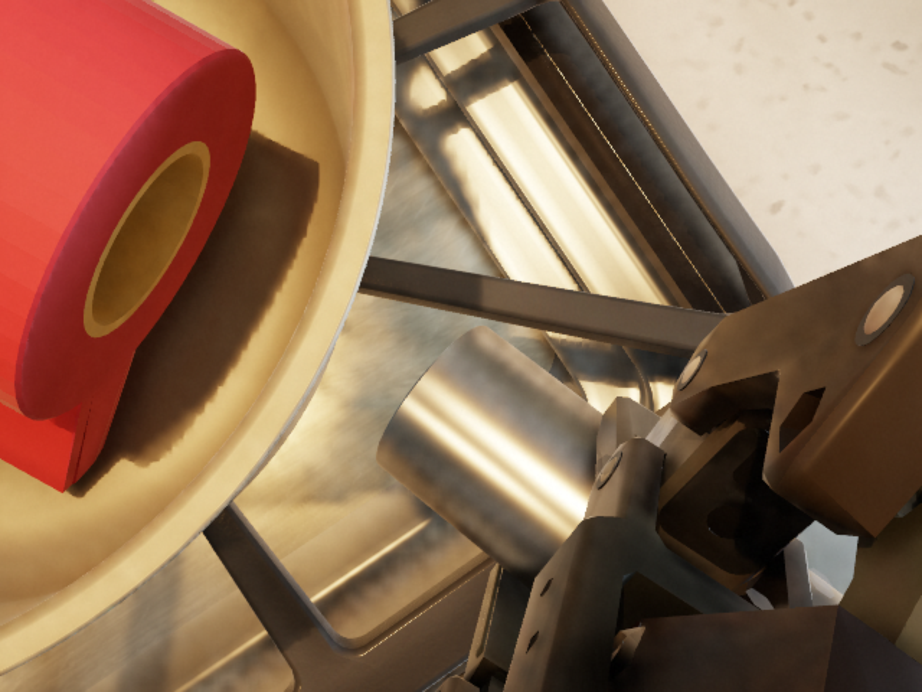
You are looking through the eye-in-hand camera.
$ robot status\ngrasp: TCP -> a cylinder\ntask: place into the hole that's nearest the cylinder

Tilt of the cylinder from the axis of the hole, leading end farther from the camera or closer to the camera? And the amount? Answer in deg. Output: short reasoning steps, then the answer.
If it were straight, the cylinder would be seen about 91° from end-on
It's seen about 77° from end-on
Its rear end leans 91 - 77 = 14° closer to the camera, so its leading end points farther from the camera
Final answer: Farther, 14°
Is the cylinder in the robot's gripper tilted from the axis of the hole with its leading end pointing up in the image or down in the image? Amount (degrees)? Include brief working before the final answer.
Leading end at (433, 395)
30 mm back along its center line: (567, 501)
If it were straight, that would be at (580, 477)
The difference has a component of 26.2 px down in the image
At about 5.75 px/mm, that's 26.2 / 5.75 = 4.6 mm
Its rear end leans asin(4.6 / 30) = 9° that way, so its leading end points up in the image
Final answer: Up, 9°
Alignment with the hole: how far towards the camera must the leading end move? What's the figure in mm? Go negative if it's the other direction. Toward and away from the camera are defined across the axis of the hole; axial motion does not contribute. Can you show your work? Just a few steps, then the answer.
Leading end at (433, 395), hole at (150, 240)
Gap along the axis ≈ 57.0 mm
Pushed straight in, it lands at (151, 238)
Its miss has a component of 0.5 px farther from the camera
Scale that way ≈ 1.65 px/mm
Offset = 0.5 / 1.65 = 0.3 mm
Final answer: 0.3
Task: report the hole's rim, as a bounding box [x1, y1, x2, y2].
[92, 153, 203, 325]
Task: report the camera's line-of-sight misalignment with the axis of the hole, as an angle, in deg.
74°
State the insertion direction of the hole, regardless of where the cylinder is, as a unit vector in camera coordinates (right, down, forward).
[-0.87, -0.49, -0.01]
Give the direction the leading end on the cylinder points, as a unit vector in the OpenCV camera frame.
[-0.77, -0.59, 0.24]
